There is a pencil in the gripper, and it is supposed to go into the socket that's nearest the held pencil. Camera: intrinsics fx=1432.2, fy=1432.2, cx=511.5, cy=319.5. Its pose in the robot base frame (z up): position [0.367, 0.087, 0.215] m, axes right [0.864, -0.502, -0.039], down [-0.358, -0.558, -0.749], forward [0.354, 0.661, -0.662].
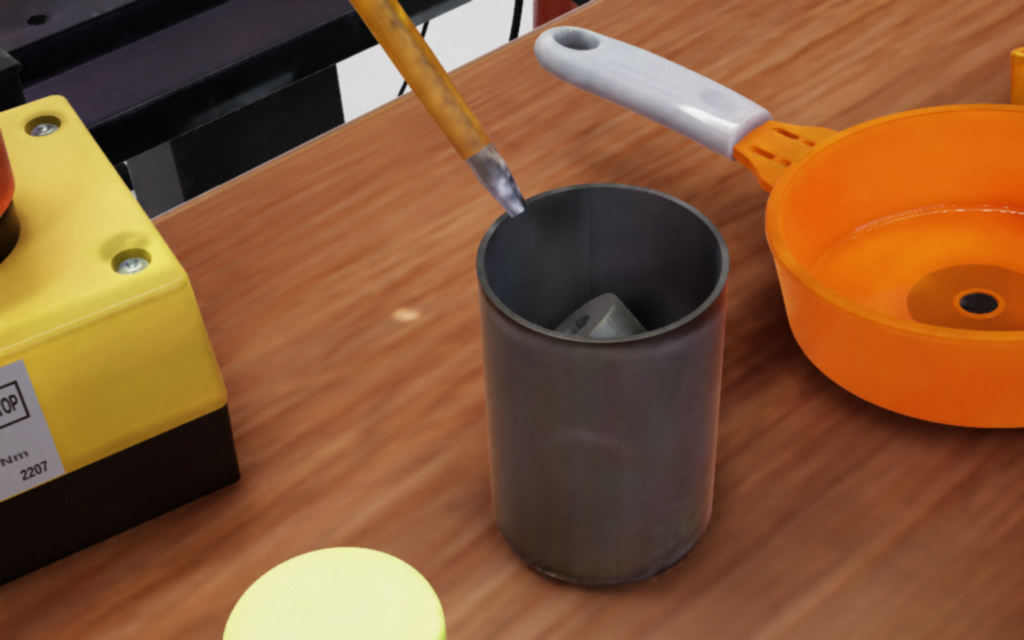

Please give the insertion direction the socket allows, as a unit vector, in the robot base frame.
[0.38, -0.59, -0.71]

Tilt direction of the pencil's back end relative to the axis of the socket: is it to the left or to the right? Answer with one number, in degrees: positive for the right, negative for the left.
6.5

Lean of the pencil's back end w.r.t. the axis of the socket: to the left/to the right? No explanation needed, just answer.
right

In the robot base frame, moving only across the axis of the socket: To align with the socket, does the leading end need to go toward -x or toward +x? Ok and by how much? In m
-x, 0.0053 m

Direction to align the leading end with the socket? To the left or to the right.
left

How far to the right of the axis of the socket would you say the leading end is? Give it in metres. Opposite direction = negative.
0.0064

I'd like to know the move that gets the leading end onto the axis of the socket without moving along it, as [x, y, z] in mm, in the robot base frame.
[-5.3, 0.7, -3.4]

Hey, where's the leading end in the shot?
[519, 211]

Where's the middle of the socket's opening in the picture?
[574, 328]

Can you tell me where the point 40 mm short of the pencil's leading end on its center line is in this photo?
[384, 16]

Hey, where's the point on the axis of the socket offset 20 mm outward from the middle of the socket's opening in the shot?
[500, 245]

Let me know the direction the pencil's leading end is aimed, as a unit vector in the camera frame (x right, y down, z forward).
[0.57, 0.80, 0.21]

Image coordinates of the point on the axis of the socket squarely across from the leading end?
[491, 235]

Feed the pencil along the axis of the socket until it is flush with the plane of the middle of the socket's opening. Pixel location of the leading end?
[602, 305]

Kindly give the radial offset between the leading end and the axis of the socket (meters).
0.0064 m
